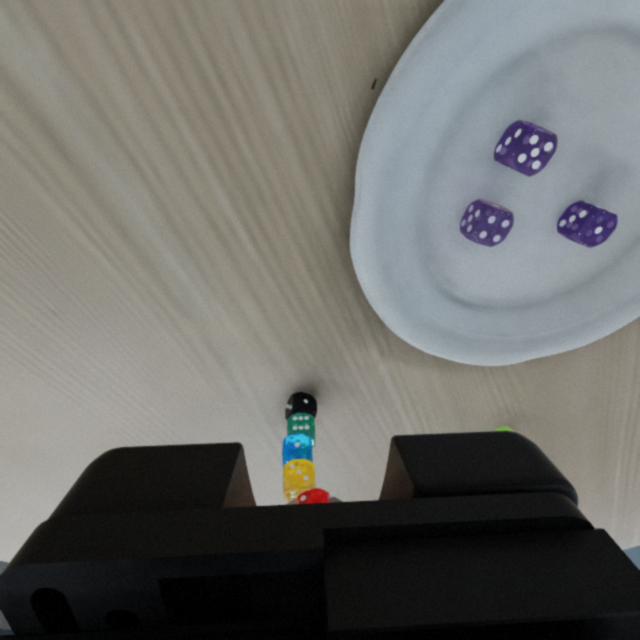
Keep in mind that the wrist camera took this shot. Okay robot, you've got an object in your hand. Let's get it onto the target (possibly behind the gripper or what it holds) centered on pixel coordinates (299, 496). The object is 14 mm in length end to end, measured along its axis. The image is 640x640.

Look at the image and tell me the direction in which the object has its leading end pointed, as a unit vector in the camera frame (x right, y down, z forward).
[-0.05, -0.38, 0.92]
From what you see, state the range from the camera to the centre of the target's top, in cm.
17.1 cm
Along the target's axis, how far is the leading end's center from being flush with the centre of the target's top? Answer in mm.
2.0 mm
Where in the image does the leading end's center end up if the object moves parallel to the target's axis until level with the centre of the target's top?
(314, 494)
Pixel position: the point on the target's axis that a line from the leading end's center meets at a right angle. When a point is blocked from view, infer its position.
(299, 500)
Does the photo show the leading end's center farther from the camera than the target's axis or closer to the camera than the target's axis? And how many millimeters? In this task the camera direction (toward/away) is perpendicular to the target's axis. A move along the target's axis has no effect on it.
0.4 mm closer
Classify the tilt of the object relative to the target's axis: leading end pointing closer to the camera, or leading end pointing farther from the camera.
farther
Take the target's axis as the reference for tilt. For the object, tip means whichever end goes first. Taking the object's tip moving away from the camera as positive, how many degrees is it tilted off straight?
12°
